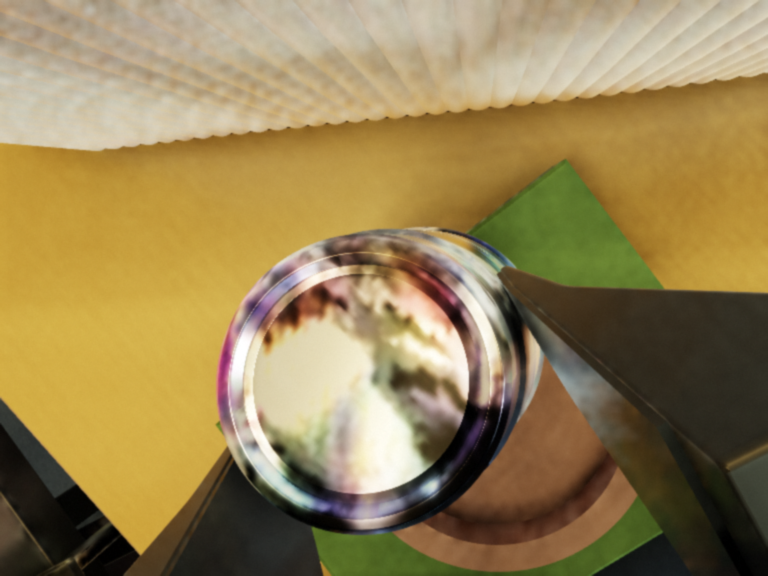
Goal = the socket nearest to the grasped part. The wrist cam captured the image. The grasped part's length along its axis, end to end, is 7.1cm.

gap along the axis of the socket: 8.7 mm
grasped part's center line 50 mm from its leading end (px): [378, 366]
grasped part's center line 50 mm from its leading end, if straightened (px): [395, 404]

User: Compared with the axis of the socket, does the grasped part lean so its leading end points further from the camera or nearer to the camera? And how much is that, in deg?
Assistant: further, 8°

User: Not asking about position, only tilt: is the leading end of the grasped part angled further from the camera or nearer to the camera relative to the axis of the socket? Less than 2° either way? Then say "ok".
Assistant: further
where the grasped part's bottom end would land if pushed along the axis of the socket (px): [421, 340]

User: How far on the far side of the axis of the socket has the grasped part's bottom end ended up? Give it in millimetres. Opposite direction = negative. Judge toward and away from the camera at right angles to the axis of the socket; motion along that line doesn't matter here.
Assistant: -22.7

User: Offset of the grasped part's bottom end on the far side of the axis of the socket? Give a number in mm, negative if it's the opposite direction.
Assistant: -22.7
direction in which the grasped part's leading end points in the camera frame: [0.21, 0.02, 0.98]

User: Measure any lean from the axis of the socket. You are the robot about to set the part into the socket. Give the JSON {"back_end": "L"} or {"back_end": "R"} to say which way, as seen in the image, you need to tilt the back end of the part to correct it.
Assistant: {"back_end": "R"}

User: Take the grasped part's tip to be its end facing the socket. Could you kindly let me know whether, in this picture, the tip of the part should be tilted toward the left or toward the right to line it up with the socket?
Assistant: The tip should be tilted toward the left.
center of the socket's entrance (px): [494, 428]
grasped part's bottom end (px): [418, 347]
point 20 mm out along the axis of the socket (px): [497, 455]
